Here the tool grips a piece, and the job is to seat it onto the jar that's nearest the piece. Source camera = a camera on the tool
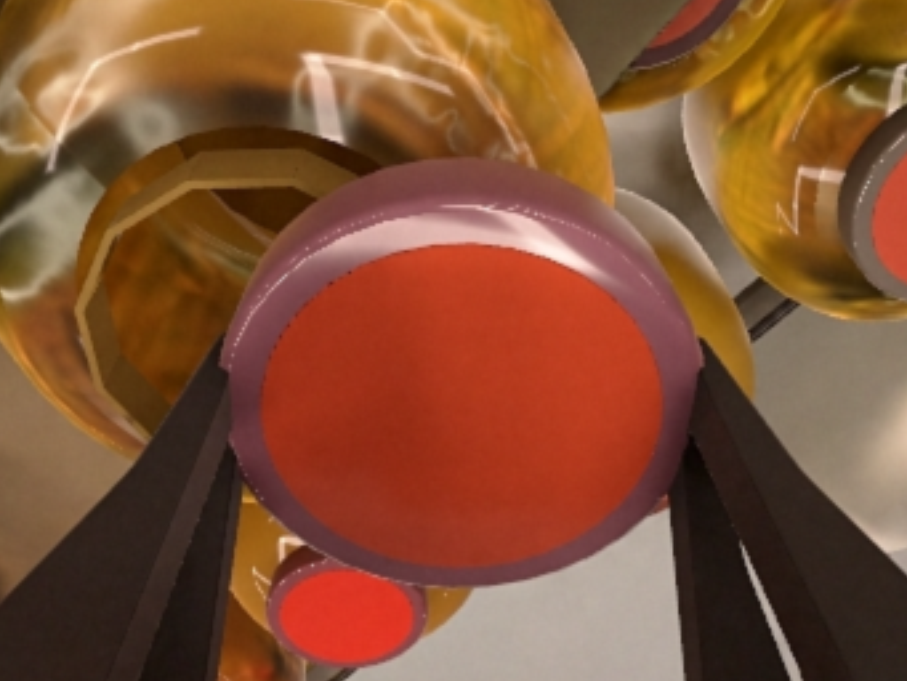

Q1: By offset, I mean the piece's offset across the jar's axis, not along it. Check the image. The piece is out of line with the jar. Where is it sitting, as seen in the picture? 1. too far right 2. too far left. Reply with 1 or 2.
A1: 1
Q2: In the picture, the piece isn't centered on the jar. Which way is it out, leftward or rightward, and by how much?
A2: Rightward, 32.2 mm
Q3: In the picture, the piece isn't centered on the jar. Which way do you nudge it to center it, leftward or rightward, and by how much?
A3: Leftward, 32.2 mm
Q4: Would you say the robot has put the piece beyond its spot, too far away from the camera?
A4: No
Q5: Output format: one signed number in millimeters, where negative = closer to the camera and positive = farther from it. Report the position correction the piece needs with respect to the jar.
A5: 4.9
